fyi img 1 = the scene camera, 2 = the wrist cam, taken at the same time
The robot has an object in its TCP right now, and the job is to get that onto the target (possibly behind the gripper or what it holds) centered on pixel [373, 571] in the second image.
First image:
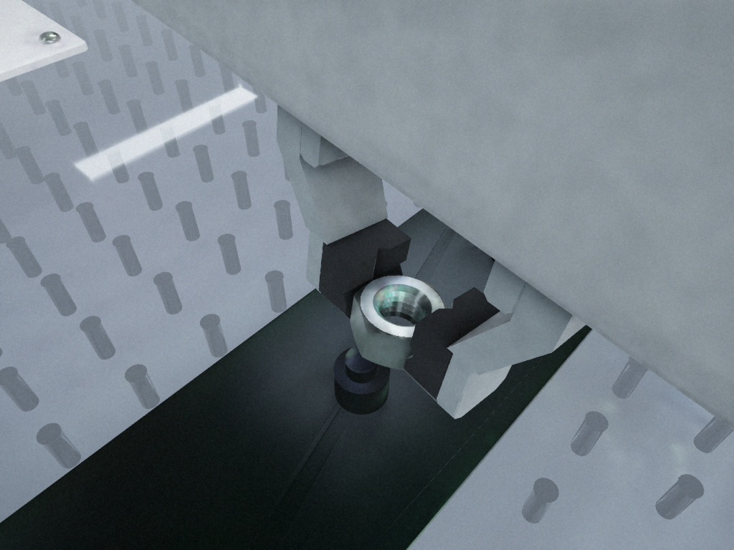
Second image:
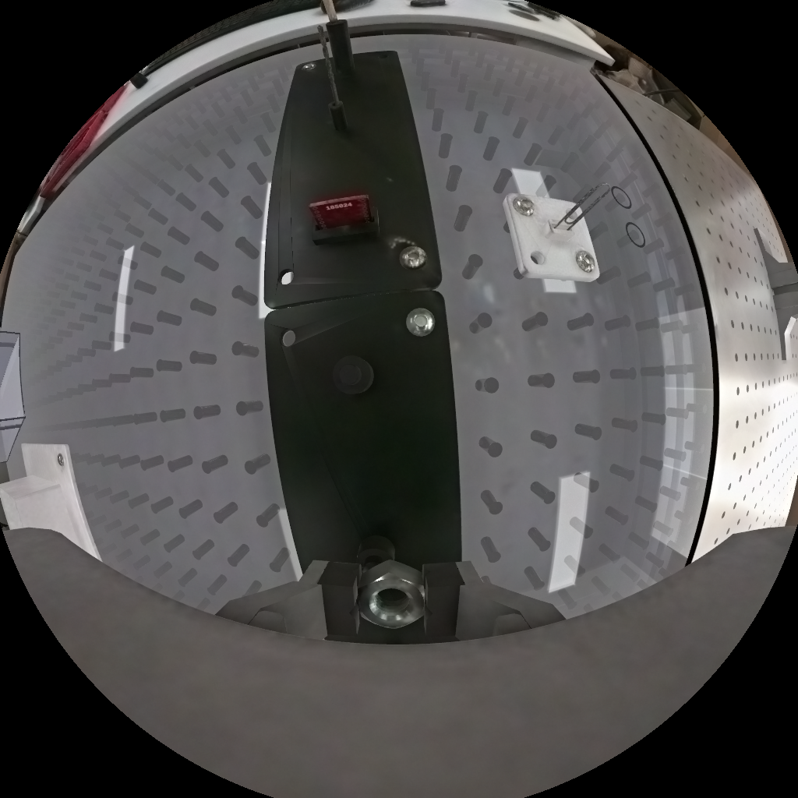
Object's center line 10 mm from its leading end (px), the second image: (391, 604)
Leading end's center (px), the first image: (395, 335)
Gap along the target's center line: 13.0 mm
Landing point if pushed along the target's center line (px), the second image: (393, 564)
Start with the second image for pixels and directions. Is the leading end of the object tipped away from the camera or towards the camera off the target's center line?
Away
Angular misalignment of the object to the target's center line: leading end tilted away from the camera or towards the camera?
Away
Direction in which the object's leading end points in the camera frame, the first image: [-0.12, 0.73, 0.67]
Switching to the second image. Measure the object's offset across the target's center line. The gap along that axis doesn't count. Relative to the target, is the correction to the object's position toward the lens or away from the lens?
Away from the lens
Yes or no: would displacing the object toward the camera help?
No
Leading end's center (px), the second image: (392, 586)
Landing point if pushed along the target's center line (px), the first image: (392, 367)
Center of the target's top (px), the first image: (361, 357)
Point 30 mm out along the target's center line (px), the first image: (362, 275)
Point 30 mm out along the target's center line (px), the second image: (364, 631)
